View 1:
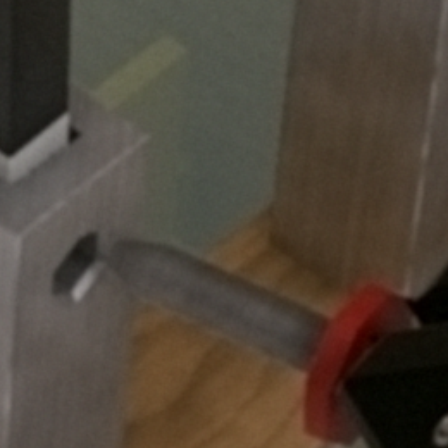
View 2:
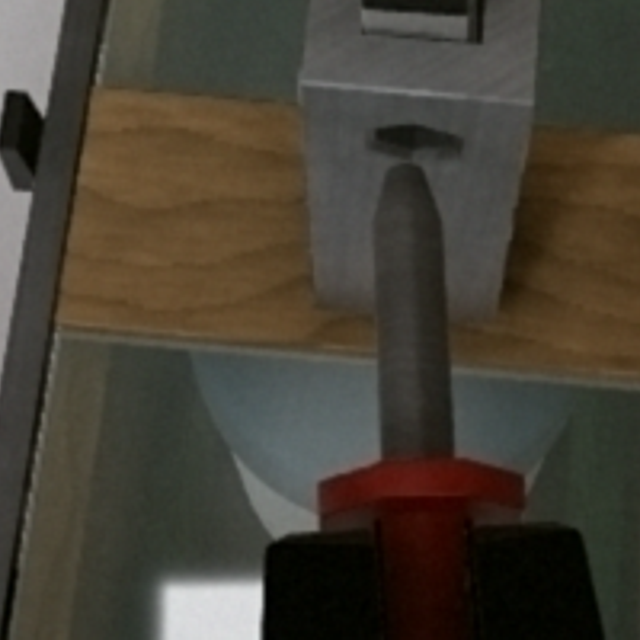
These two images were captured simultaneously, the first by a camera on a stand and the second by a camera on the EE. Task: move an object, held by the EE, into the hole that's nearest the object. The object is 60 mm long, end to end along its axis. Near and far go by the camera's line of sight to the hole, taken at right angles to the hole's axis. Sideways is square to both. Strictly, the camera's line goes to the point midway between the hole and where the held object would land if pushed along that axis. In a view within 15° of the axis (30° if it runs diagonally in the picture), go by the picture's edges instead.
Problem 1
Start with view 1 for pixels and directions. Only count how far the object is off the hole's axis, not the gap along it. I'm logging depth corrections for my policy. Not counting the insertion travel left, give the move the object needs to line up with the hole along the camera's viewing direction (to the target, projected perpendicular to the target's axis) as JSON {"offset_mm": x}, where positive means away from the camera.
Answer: {"offset_mm": 5.1}

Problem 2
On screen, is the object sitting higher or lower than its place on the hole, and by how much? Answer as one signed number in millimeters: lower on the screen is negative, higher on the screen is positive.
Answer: +3.2 mm

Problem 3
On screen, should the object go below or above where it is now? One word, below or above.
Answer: below

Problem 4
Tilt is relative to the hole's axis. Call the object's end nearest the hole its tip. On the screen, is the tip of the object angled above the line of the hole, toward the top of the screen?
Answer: No

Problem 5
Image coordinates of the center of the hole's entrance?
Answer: (79, 267)

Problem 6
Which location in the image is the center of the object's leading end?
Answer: (114, 253)

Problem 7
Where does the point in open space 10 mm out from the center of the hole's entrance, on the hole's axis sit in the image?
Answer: (154, 318)

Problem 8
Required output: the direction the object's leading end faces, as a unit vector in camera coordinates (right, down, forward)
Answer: [-0.83, -0.35, 0.43]

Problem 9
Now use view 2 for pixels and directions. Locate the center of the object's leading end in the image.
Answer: (404, 169)

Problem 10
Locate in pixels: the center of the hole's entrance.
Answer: (413, 142)

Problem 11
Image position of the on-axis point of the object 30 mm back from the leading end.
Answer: (421, 526)

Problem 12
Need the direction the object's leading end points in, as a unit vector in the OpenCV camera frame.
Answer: [-0.05, -0.86, 0.51]

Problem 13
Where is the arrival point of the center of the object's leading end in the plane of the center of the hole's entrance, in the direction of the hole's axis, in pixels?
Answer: (409, 117)

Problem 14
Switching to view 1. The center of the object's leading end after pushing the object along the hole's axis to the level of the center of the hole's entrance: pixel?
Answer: (78, 229)
